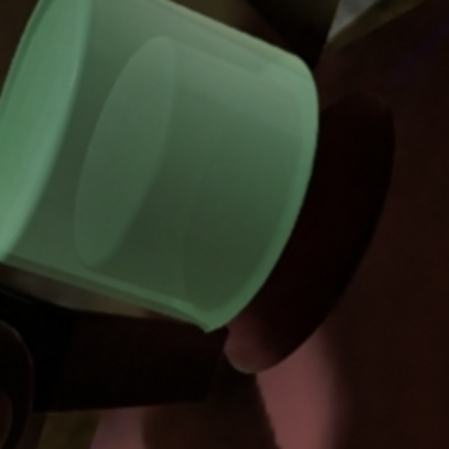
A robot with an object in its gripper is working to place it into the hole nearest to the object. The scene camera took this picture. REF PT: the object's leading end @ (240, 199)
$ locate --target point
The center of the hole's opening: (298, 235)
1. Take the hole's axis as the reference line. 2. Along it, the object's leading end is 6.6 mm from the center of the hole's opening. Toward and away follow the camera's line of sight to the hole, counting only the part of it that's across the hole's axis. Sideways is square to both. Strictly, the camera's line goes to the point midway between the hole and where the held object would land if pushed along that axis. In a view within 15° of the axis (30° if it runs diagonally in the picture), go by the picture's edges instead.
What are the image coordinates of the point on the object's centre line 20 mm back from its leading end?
(27, 121)

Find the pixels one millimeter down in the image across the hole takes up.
11.6

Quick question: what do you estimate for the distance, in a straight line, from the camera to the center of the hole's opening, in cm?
10.0 cm

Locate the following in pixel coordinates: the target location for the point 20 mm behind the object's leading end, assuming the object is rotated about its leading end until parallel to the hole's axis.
(31, 101)

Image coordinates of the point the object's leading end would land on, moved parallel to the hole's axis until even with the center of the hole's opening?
(302, 228)

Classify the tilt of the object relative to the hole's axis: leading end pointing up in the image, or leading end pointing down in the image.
up

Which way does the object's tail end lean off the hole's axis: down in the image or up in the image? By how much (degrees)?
down, 4°

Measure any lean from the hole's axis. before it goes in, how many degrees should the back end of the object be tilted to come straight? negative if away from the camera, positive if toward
-3°

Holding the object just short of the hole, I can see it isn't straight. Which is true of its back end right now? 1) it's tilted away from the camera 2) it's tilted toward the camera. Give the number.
2

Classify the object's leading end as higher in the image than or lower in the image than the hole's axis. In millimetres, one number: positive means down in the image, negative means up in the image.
-0.6

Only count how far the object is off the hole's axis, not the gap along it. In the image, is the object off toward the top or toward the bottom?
Top
